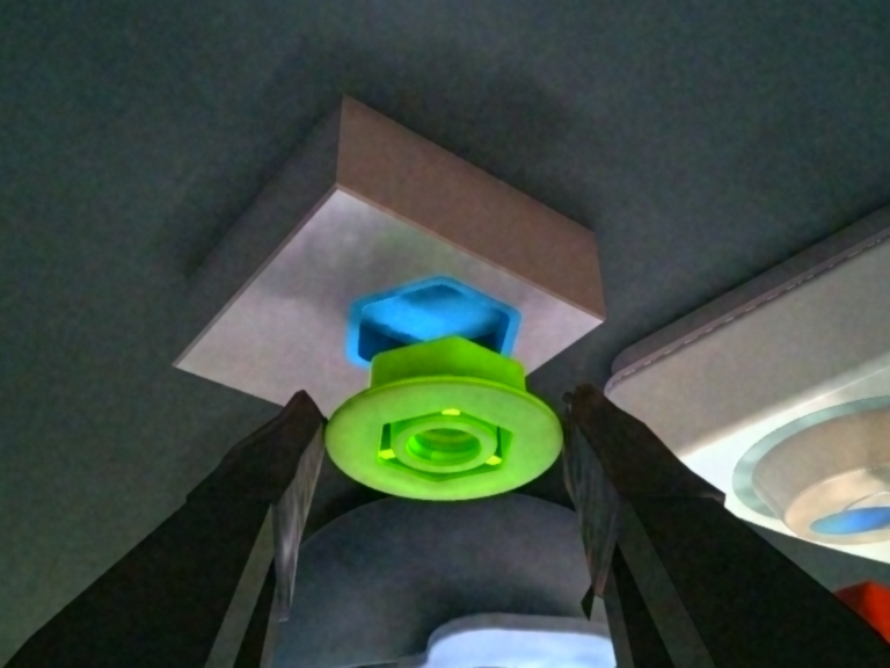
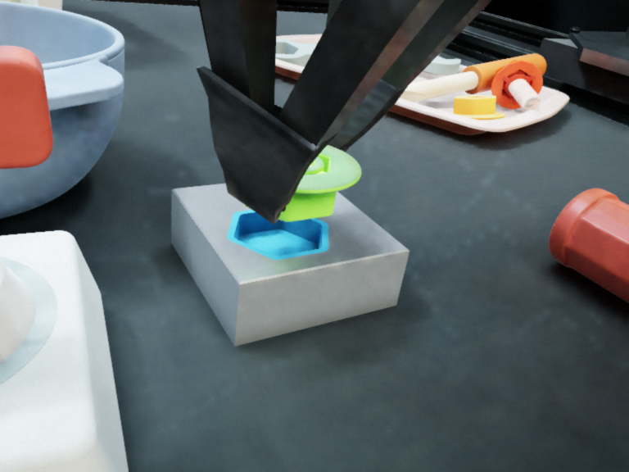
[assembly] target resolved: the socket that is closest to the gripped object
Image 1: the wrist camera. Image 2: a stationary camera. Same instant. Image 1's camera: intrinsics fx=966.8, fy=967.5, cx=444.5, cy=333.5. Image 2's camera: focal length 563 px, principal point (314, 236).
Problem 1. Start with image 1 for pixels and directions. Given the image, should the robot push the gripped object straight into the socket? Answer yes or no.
No. Move the gripped object 2 mm to the left and 3 mm further from the camera. Then guide it straight in.
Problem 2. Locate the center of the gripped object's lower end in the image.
(443, 383)
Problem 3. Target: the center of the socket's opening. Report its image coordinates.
(432, 336)
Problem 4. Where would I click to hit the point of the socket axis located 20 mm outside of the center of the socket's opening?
(432, 438)
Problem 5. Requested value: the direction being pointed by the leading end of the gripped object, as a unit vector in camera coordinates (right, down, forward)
[0.00, -0.81, 0.59]
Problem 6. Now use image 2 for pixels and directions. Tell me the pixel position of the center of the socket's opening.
(279, 230)
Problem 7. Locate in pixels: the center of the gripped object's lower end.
(289, 200)
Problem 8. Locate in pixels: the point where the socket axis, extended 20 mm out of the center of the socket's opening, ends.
(286, 166)
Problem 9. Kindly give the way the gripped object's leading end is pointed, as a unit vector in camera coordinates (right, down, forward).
[-0.12, 0.87, 0.47]
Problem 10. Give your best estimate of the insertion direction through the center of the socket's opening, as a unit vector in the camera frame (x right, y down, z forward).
[-0.13, 0.87, 0.48]
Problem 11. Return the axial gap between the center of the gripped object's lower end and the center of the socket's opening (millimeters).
11 mm
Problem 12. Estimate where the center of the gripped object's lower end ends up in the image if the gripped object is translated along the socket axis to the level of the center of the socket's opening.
(284, 236)
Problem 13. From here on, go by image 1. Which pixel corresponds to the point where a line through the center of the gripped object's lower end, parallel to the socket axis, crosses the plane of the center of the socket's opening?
(443, 327)
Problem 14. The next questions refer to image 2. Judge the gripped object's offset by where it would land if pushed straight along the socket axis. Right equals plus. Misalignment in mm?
2 mm
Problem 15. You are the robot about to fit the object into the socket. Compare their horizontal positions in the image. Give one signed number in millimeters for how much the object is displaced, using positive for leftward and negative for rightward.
-2 mm
